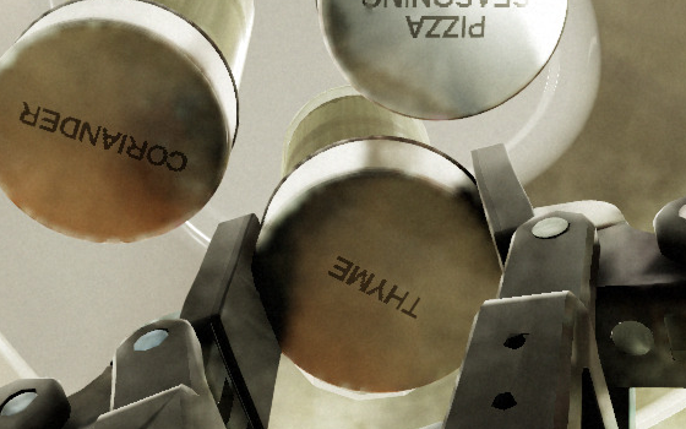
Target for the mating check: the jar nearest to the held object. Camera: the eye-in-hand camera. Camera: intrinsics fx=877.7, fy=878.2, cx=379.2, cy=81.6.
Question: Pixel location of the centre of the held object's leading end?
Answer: (379, 247)

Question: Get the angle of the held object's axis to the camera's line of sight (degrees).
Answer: 28 deg

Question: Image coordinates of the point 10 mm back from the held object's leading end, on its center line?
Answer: (378, 274)

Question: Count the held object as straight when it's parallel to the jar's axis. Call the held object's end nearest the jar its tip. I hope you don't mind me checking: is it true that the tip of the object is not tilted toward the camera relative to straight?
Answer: Yes

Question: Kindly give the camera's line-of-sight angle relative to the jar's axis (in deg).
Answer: 36 deg

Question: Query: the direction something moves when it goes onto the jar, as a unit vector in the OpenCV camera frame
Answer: [-0.07, -0.35, 0.93]

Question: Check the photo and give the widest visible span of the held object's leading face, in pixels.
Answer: 241 px

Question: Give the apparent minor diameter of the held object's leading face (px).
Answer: 216 px

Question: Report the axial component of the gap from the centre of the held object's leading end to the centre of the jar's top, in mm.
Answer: 5.3 mm

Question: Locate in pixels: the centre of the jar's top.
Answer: (374, 324)

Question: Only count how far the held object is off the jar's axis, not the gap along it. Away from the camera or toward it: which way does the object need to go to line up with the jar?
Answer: away

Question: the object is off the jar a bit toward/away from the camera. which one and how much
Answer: toward, 20.6 mm

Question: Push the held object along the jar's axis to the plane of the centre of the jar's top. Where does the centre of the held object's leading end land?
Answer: (377, 232)

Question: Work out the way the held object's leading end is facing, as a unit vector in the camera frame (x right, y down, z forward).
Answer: [0.02, -0.29, 0.96]

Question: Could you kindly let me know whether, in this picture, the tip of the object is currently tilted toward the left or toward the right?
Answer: The tip is tilted toward the right.

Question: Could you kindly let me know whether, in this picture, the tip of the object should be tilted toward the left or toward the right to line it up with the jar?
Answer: The tip should be tilted toward the left.
